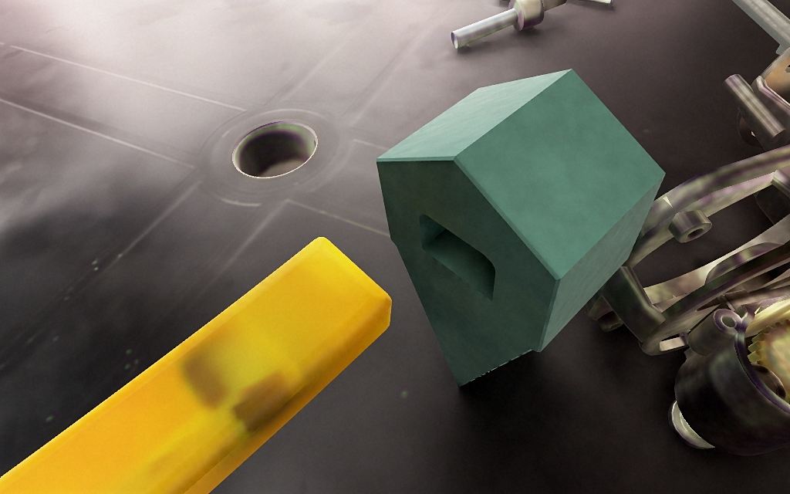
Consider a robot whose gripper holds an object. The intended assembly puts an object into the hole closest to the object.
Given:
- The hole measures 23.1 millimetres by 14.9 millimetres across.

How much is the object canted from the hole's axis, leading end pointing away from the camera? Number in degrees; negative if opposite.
+1
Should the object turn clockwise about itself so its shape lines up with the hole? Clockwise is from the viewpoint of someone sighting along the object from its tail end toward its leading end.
no
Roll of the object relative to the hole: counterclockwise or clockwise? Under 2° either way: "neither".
clockwise
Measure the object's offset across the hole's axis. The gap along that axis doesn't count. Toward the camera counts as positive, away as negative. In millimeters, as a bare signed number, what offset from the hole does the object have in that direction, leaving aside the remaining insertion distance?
6.4
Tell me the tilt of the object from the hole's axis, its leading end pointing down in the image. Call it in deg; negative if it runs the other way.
0
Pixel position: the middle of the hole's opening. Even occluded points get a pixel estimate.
(455, 255)
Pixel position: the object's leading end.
(360, 276)
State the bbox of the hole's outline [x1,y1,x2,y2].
[417, 209, 496, 301]
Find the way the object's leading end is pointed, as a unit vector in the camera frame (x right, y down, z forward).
[0.73, -0.57, 0.37]
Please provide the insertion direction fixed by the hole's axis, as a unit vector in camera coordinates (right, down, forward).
[0.73, -0.58, 0.36]
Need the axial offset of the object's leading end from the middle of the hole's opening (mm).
22.6 mm
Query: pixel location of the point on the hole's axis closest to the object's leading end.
(382, 317)
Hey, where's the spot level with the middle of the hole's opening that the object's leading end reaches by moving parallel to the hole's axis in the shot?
(438, 214)
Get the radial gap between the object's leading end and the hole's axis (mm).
11.4 mm
